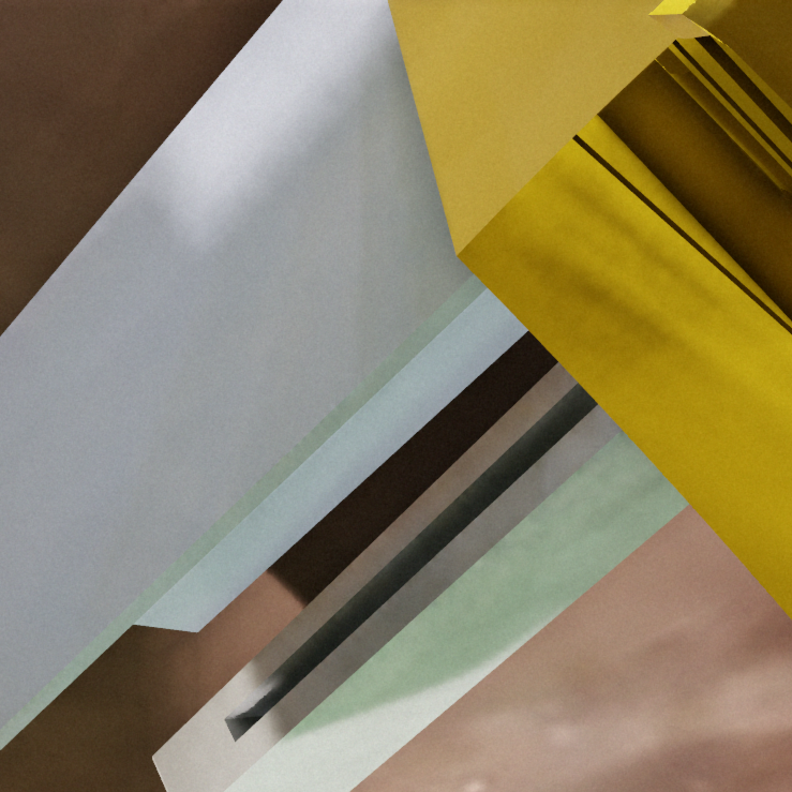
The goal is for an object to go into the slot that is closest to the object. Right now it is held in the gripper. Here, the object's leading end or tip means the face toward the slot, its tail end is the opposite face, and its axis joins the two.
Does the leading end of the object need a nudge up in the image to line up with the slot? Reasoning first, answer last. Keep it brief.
Leading end at [414, 422], slot at [438, 534]
Gap along the axis ≈ 4.6 mm
Pushed straight in, it lands at [448, 428]
Its miss has a component of 105.7 px up in the image
Scale that way ≈ 12.44 px/mm
Offset = 105.7 / 12.44 = 8.5 mm
So: No
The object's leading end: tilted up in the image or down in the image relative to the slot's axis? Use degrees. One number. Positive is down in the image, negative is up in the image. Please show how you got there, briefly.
Leading end at [414, 422]
30 mm back along its center line: [132, 340]
If it were straight, that would be at [125, 372]
The difference has a component of 33.1 px up in the image
At about 16.23 px/mm, that's 33.1 / 16.23 = 2.0 mm
Its tail end leans asin(2.0 / 30) = 4° that way, so its leading end points down in the image
So: 4
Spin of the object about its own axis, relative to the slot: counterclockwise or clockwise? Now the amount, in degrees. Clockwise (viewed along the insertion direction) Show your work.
Across its leading end, its midline runs from [194, 625] to [692, 167]
Matched to the slot, that would run from [196, 631] to [687, 162]
So it's rolled about 1° clockwise
So: Clockwise, 1°
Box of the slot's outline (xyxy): [224, 270, 716, 742]
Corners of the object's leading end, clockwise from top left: [191, 618], [686, 160], [698, 174], [197, 632]
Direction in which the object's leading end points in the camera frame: [0.66, 0.18, 0.73]
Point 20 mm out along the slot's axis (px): [270, 522]
